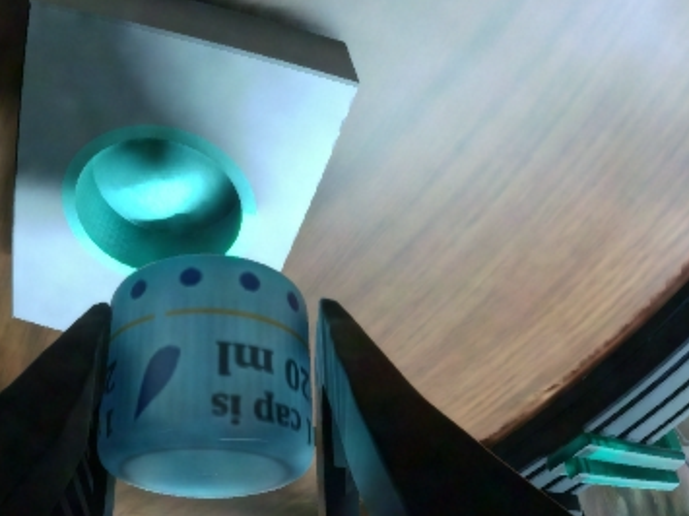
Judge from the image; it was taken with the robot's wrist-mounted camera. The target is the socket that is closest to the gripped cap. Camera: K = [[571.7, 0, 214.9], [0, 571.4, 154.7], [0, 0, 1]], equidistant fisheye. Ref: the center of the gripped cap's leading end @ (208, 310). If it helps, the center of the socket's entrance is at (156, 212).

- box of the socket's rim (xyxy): [75, 138, 242, 274]
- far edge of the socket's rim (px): (147, 272)
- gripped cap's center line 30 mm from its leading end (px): (205, 474)
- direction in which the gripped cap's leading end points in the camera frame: [0.01, -0.65, 0.76]
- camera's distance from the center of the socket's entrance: 12.5 cm

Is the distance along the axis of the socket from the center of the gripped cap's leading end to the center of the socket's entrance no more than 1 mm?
no
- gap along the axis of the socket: 2.90 cm
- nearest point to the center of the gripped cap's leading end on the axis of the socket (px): (131, 309)
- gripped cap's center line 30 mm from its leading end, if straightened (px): (189, 462)
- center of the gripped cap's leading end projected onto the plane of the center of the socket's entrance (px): (220, 211)

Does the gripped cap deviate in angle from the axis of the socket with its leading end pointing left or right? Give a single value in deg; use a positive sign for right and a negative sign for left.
-5.5

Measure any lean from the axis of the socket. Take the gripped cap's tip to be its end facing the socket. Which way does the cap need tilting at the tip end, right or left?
Right

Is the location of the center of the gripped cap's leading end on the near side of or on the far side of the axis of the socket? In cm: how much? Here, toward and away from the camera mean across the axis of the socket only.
near side, 0.37 cm

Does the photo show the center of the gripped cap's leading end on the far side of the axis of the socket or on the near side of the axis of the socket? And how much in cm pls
near side, 0.37 cm

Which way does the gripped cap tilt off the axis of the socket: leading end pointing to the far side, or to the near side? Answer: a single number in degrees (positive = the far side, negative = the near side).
-8.0

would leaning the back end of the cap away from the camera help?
no

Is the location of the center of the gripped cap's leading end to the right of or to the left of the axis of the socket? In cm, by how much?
right, 1.35 cm

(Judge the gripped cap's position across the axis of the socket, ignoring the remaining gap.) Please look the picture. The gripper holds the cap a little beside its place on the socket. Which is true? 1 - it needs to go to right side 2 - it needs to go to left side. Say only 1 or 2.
2
